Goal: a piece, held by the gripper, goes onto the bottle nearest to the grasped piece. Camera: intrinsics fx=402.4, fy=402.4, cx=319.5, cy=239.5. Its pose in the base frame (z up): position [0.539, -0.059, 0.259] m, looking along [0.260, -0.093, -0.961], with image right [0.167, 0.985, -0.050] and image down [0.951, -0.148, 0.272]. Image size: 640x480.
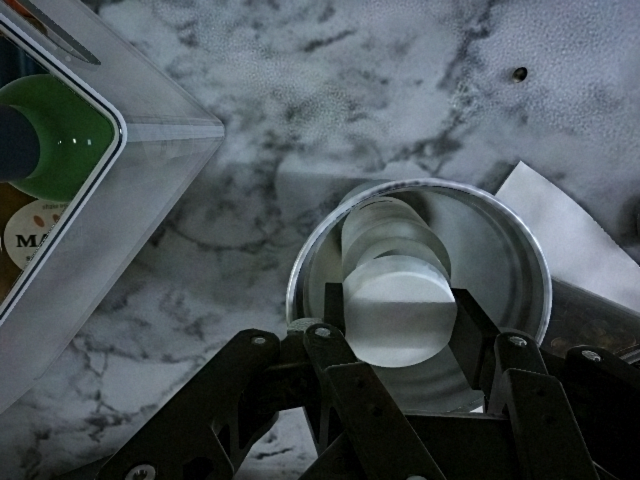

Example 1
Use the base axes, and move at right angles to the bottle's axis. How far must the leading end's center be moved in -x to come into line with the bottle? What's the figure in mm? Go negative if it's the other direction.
1.2
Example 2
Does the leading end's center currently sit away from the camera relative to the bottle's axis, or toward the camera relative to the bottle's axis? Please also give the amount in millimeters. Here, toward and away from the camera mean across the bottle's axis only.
0.3 mm away
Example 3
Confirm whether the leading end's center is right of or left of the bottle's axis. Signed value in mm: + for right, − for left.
-5.4
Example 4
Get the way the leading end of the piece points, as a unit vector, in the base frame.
[-0.21, -0.01, -0.98]
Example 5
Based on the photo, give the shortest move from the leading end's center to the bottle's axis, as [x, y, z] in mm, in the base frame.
[-1.2, 5.2, 0.0]
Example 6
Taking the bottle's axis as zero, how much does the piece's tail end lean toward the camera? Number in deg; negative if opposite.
-12
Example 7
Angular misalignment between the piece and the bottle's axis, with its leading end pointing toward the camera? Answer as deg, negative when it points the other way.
12
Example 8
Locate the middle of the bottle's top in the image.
(402, 293)
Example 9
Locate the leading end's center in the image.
(392, 303)
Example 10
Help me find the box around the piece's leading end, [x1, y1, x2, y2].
[335, 254, 450, 347]
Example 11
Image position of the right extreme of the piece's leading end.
(449, 287)
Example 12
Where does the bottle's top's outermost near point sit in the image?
(388, 250)
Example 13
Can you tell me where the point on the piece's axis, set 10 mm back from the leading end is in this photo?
(396, 319)
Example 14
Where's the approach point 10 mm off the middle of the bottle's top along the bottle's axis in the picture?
(406, 303)
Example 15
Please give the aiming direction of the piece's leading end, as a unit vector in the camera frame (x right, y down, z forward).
[0.01, -0.46, 0.89]
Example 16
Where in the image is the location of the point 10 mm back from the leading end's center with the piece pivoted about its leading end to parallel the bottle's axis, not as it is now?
(395, 314)
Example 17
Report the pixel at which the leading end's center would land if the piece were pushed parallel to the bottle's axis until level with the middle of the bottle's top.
(390, 297)
